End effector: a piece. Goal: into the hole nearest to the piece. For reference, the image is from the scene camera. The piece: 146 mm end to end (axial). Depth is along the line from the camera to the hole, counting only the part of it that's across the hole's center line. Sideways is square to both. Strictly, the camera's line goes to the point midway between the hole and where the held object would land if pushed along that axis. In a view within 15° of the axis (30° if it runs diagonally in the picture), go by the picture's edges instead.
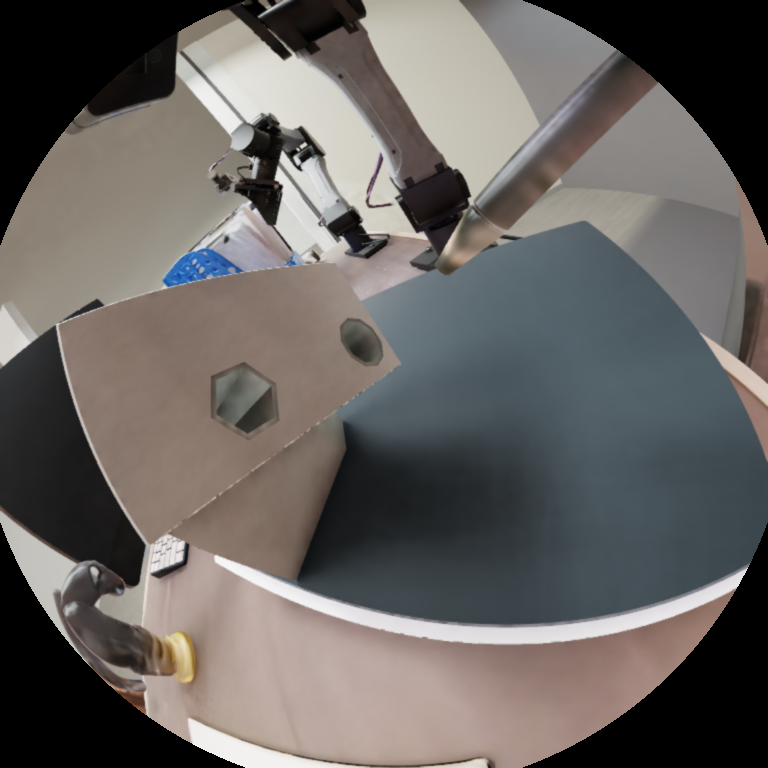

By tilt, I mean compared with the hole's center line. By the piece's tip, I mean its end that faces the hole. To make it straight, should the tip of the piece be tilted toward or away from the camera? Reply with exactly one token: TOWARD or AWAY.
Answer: TOWARD
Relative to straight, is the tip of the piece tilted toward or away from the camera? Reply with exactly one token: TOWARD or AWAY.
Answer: AWAY
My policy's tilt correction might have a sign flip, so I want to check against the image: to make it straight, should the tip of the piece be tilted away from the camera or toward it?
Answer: The tip should be tilted toward the camera.
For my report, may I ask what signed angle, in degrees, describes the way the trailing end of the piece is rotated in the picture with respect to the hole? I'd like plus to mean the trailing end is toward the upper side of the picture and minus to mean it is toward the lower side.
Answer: +11.2°
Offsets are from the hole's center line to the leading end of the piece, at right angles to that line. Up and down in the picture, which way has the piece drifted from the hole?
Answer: Up
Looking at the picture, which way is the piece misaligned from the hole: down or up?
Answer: Up
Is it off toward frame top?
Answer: Yes
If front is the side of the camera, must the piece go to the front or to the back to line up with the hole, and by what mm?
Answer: To the front, 2.2 mm.
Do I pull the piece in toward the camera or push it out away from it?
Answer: Pull it in toward the camera, 2.2 mm.
